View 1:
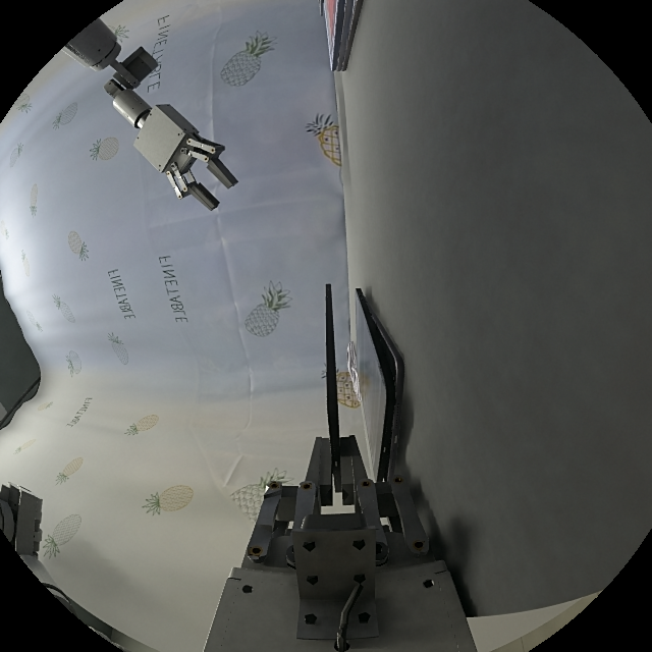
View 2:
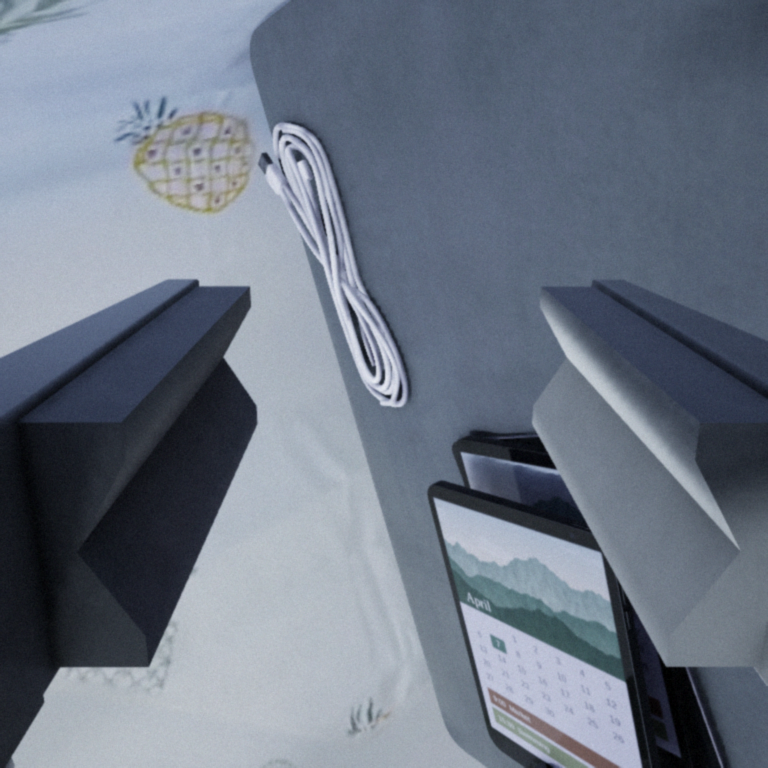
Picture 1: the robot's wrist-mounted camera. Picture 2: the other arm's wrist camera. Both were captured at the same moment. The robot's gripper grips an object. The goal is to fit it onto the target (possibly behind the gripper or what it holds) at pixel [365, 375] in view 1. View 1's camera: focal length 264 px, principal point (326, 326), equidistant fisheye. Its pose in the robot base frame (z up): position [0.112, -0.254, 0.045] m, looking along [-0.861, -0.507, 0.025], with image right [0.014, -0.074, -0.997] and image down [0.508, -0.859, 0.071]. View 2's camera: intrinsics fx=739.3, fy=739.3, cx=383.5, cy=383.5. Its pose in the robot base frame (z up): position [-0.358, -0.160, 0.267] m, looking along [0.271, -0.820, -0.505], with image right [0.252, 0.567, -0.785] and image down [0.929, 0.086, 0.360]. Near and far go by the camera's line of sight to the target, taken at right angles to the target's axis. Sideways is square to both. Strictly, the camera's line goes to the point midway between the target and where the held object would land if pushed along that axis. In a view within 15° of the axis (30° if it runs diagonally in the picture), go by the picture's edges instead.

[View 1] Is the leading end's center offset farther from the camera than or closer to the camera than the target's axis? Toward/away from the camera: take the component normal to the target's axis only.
closer

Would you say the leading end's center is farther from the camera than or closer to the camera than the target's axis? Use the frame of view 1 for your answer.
closer

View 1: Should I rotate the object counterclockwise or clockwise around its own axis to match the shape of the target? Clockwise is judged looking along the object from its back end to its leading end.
counterclockwise

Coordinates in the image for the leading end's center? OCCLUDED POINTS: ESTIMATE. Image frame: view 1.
(336, 378)

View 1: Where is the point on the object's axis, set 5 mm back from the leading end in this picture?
(331, 378)

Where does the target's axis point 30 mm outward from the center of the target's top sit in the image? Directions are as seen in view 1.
(337, 377)

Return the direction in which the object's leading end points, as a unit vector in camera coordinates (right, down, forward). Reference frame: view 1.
[1.00, -0.06, -0.03]

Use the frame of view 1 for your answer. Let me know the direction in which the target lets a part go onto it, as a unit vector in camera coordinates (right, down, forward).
[1.00, -0.07, -0.03]

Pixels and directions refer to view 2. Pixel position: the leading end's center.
(546, 655)

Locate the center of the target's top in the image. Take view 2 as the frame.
(564, 600)

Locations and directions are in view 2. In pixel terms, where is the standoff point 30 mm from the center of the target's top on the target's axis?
(529, 628)

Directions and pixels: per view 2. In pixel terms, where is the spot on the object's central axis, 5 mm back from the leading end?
(540, 660)

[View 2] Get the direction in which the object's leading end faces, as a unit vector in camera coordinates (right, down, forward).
[0.78, -0.35, 0.52]

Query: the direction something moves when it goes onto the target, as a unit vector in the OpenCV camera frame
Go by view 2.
[0.78, -0.36, 0.50]

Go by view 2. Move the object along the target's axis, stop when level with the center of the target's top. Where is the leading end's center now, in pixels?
(582, 625)

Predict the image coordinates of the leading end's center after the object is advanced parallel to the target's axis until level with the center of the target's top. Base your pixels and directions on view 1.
(367, 376)

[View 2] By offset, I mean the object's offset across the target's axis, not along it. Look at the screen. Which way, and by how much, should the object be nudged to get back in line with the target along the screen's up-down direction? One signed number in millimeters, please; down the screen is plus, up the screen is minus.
-16.5 mm

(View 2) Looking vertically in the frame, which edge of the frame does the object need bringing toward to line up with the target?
The top edge
